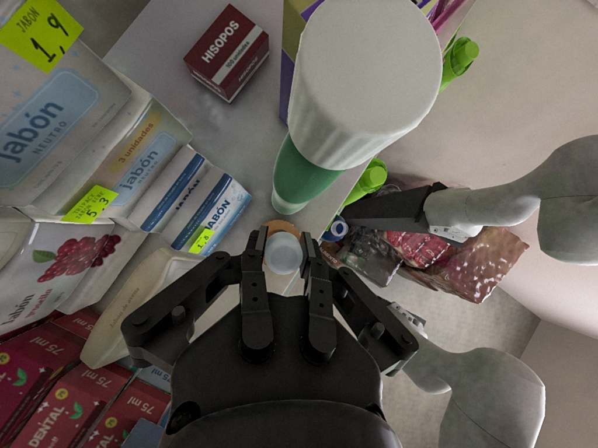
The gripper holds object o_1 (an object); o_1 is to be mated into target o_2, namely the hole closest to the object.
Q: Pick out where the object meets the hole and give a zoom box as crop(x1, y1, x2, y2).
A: crop(240, 200, 340, 300)
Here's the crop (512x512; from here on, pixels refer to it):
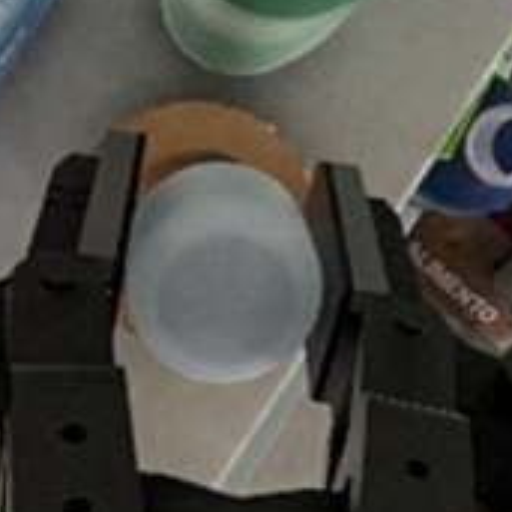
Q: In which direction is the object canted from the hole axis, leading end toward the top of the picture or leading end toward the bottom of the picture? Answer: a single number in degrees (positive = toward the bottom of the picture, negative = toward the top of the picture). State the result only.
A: -11.6
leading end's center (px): (218, 247)
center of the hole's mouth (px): (196, 224)
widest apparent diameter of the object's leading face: 180 px
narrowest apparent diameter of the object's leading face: 167 px
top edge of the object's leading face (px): (218, 160)
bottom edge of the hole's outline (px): (196, 301)
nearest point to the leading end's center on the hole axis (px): (206, 250)
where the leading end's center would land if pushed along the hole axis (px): (205, 222)
